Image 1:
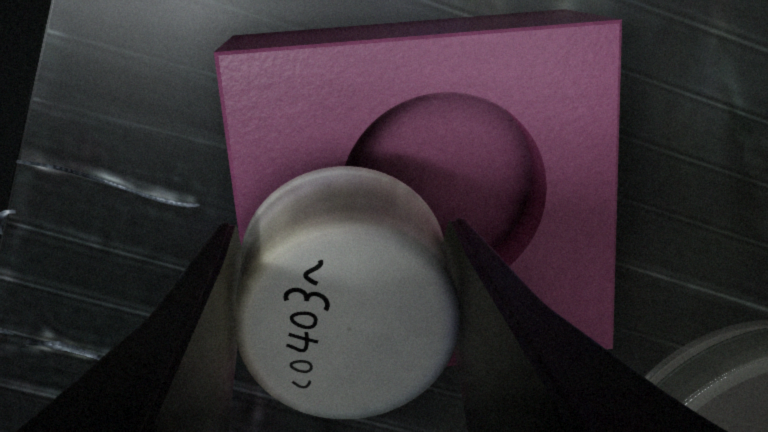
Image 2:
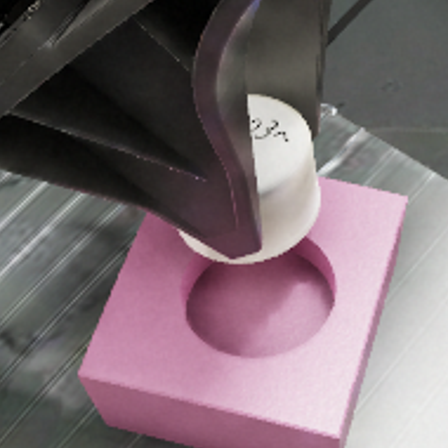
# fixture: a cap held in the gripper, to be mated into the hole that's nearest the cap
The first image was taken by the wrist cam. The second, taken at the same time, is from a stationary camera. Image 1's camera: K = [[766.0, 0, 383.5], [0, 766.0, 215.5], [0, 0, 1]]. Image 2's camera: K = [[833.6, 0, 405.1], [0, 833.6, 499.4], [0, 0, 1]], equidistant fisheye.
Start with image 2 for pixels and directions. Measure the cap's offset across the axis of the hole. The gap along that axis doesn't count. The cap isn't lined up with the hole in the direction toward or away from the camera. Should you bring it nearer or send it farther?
Nearer
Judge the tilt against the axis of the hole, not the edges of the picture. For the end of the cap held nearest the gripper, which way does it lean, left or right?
left
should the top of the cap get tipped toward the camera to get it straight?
yes
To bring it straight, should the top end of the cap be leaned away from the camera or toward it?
Lean it 2 degrees toward the camera.
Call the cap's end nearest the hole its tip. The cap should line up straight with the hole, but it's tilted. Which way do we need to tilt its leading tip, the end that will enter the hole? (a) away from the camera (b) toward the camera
a
